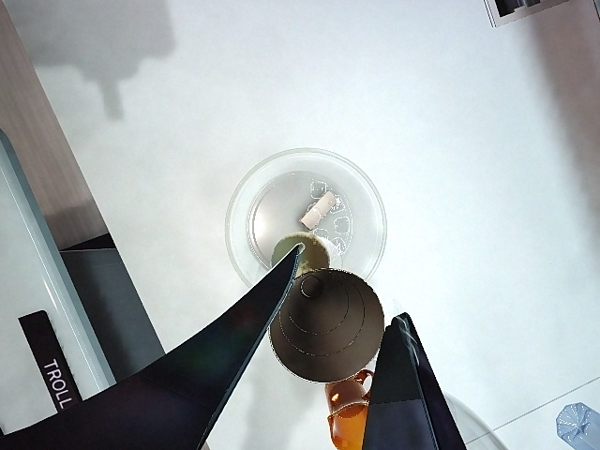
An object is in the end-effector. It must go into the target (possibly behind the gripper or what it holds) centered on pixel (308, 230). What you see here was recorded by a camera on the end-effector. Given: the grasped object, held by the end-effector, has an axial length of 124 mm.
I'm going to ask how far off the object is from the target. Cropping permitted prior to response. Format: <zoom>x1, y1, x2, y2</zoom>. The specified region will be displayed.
<zoom>150, 100, 490, 440</zoom>
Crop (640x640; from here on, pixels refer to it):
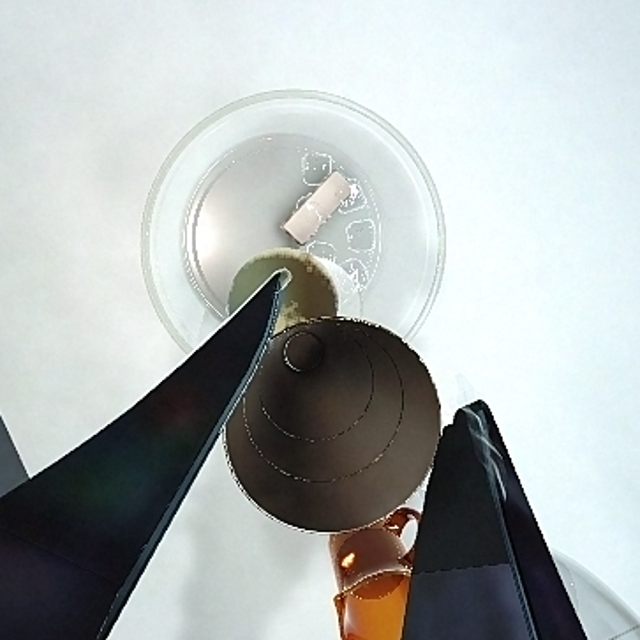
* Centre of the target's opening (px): (297, 245)
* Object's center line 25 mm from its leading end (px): (288, 314)
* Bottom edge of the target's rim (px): (297, 390)
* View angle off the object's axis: 12°
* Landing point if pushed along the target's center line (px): (282, 299)
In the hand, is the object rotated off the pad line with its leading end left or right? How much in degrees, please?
0°
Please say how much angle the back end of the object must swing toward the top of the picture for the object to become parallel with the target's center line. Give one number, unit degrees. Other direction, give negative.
0
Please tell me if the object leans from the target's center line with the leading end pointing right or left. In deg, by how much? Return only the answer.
0°
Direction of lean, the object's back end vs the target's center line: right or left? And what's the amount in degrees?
0°
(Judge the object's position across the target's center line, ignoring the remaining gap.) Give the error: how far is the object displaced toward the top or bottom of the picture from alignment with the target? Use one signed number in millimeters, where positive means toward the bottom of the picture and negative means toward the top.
+27 mm
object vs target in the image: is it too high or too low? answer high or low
low
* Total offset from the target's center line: 28 mm
